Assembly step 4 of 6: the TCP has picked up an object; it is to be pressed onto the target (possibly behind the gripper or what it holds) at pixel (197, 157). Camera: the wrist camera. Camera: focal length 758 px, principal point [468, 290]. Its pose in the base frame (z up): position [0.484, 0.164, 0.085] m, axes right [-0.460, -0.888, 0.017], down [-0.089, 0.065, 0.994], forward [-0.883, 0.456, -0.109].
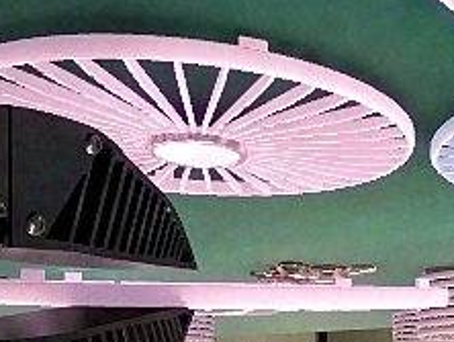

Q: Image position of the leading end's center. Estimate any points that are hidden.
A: [228, 274]
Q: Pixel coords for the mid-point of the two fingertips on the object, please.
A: [139, 286]
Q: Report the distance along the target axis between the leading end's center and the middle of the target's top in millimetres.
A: 39.0 mm
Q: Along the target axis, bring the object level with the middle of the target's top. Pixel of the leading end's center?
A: [230, 156]
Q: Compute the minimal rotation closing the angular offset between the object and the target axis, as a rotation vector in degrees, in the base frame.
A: [5, 5, 0]
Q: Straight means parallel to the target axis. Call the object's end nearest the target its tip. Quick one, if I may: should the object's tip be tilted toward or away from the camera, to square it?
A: Away
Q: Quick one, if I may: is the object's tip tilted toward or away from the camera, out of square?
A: Toward
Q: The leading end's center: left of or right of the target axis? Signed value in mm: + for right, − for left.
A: 10.5
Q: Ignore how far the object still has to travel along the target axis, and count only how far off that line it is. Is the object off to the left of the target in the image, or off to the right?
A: It's off to the right.
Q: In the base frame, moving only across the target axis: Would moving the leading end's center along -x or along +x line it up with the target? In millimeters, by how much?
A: 5.0 mm +x
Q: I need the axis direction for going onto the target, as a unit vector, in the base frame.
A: [0.00, 0.00, -1.00]
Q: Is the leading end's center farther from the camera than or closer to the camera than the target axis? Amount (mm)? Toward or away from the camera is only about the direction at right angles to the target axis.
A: Can't tell exactly from this view: somewhere between 10.0 mm closer and 1.0 mm farther. A closer look or another angle would help.
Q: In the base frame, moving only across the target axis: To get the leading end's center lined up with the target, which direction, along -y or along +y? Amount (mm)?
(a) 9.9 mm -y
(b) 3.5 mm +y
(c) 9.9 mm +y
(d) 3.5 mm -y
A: c
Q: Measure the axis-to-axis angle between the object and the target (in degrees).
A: 7
